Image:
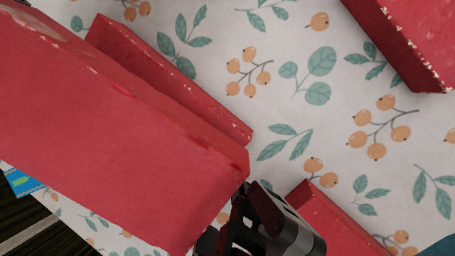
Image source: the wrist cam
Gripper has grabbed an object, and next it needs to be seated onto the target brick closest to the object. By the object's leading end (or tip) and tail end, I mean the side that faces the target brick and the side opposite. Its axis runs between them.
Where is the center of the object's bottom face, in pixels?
(123, 129)
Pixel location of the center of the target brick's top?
(148, 111)
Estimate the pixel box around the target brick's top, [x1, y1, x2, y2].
[59, 10, 252, 204]
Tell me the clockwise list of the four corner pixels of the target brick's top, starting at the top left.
(96, 10), (252, 139), (195, 204), (59, 88)
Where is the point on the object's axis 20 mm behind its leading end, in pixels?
(111, 135)
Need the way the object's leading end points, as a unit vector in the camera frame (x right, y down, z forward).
[0.06, -0.27, 0.96]
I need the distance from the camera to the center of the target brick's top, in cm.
26.3 cm
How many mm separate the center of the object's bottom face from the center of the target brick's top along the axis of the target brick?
43.9 mm
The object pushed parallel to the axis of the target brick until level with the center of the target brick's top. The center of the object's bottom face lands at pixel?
(148, 123)
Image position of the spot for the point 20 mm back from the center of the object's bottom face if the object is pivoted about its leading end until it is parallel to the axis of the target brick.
(108, 133)
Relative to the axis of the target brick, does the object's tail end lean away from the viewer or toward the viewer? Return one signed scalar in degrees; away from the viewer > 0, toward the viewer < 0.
-7
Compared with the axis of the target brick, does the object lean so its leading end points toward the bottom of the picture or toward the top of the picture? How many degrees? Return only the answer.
7° up
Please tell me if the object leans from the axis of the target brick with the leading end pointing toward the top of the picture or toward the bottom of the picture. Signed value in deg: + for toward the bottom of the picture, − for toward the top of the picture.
-7
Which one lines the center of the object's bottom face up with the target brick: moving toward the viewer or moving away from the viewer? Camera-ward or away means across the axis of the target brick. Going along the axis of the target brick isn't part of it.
toward
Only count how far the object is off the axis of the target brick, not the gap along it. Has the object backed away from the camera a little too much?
Yes
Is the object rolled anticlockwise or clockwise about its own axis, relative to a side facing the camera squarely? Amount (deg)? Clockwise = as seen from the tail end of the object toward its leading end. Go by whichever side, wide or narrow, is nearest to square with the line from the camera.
30° anticlockwise
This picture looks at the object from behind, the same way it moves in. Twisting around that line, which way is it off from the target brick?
Counterclockwise.
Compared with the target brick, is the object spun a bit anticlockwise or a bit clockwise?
anticlockwise
